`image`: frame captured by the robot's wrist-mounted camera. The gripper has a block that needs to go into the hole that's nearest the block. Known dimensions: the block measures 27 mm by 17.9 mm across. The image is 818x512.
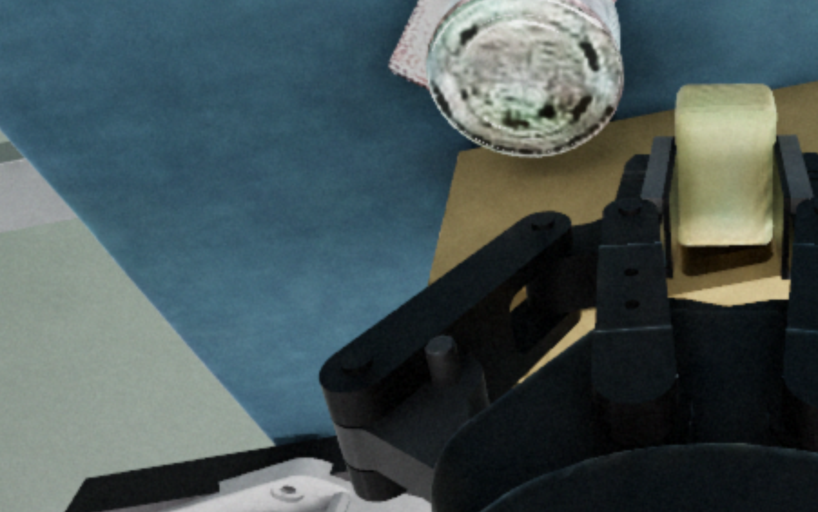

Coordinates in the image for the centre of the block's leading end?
x=725, y=235

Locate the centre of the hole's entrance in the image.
x=725, y=245

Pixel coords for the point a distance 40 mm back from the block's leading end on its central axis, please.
x=724, y=102

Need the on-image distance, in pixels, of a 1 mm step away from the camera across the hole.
2.5

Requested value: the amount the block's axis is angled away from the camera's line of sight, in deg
60°

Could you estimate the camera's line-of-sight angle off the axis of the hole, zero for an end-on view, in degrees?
45°

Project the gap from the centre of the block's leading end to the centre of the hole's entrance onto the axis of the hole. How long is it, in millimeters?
3.7 mm

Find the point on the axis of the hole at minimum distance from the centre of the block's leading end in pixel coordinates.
x=724, y=235

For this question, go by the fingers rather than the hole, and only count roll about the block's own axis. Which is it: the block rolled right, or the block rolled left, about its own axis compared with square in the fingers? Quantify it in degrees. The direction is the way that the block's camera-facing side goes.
right, 1°

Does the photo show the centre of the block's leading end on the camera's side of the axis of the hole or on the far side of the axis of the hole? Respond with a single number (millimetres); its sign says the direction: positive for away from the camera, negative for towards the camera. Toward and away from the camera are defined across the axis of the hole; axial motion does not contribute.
0.0

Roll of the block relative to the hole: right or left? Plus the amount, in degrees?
left, 7°

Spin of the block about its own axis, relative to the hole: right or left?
left

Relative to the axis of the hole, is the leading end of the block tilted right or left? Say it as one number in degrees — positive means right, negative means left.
-8

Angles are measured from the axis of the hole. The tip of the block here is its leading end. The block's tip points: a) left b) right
a

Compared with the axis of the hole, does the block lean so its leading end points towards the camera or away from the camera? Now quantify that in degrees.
towards, 14°

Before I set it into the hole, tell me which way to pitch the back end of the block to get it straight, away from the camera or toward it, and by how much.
Toward the camera by 14°
